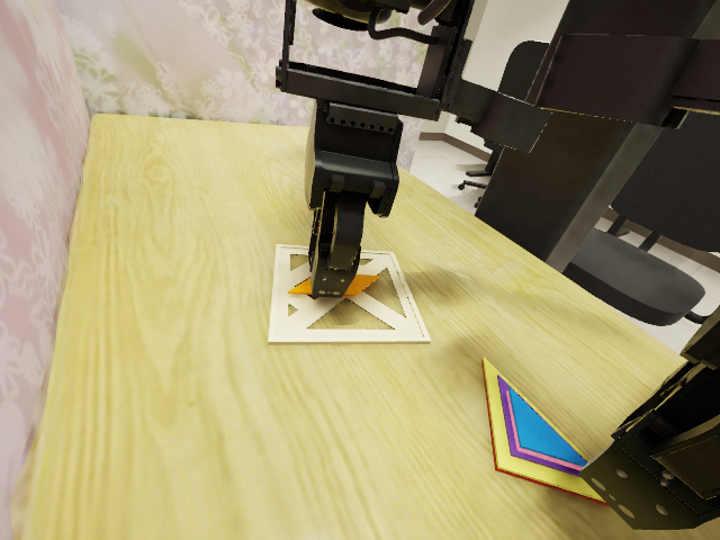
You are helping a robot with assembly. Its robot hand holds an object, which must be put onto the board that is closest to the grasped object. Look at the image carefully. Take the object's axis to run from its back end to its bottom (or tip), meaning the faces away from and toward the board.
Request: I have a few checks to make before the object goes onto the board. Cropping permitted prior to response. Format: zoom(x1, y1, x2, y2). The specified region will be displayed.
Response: zoom(160, 80, 480, 400)
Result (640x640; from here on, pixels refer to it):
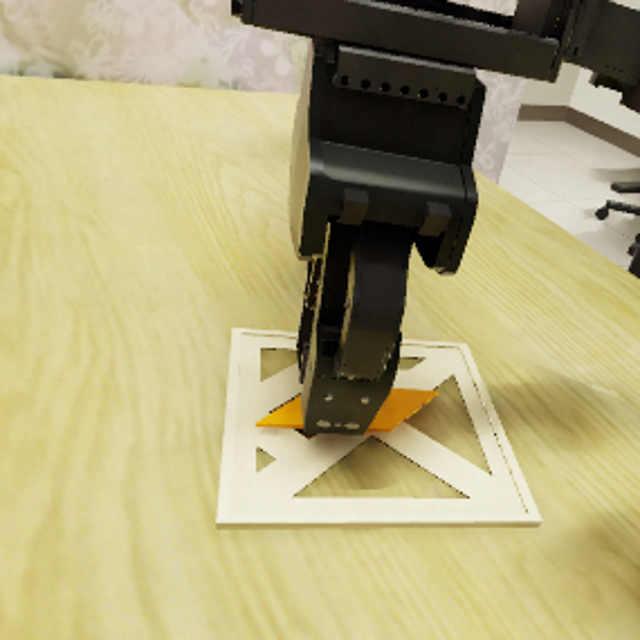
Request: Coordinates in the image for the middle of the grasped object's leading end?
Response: [353, 409]
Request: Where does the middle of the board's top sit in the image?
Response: [368, 415]
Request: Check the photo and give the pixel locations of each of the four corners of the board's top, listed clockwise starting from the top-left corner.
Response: [240, 334], [460, 348], [528, 517], [229, 518]
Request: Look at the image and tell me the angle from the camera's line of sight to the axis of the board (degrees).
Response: 50
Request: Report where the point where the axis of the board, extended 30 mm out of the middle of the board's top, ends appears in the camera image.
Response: [379, 365]
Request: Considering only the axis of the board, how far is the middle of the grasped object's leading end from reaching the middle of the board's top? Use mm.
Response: 3.0 mm
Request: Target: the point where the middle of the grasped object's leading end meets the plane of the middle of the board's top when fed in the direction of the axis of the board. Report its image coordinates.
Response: [352, 414]
